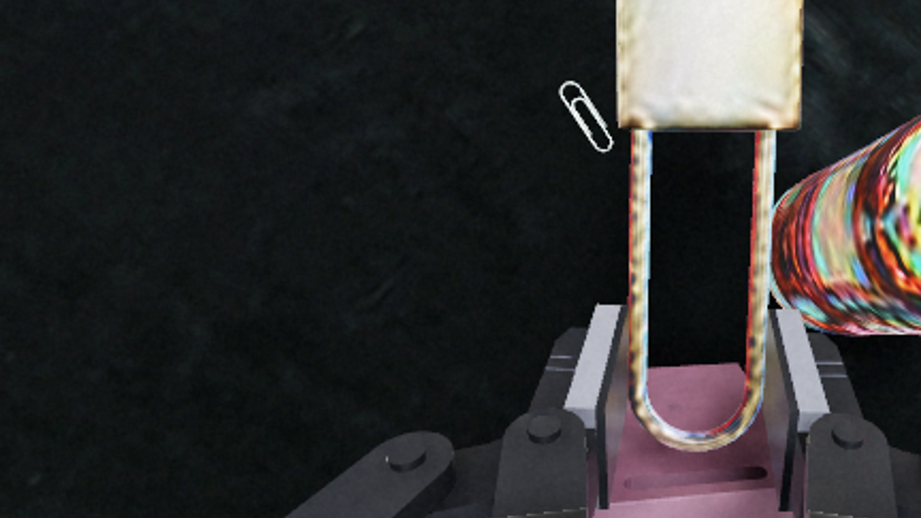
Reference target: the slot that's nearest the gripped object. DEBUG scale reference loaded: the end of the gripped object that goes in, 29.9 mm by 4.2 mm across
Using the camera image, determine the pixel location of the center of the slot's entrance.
[696, 477]
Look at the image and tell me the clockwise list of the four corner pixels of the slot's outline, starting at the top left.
[623, 477], [763, 465], [770, 478], [624, 491]
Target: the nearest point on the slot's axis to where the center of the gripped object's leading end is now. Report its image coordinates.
[697, 463]
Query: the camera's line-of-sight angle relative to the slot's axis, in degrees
60
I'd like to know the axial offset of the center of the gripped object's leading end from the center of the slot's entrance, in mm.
3.5
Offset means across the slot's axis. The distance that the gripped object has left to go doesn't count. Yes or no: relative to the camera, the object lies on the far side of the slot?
Yes
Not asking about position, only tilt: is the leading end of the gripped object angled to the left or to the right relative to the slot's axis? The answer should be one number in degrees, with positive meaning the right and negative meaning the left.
0
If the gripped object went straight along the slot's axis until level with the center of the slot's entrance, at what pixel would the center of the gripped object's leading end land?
[695, 464]
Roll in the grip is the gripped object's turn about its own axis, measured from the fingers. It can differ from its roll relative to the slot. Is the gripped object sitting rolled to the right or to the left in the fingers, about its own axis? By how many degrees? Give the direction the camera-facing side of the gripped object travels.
2 deg left
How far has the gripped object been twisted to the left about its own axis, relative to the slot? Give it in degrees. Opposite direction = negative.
+10
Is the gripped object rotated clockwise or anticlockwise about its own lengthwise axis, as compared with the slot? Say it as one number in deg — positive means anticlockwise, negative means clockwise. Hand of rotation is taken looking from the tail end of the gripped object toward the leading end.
-10
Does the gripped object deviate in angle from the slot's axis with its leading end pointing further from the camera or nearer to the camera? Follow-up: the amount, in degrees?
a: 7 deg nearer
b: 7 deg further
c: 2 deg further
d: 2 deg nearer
d
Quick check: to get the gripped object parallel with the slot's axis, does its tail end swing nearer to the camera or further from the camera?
nearer
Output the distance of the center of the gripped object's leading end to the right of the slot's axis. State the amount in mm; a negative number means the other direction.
-0.3
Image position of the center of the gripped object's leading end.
[695, 450]
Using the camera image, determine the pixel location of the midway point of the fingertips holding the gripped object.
[696, 360]
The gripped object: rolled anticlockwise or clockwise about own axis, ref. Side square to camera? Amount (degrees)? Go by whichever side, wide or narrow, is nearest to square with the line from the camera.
1 deg clockwise
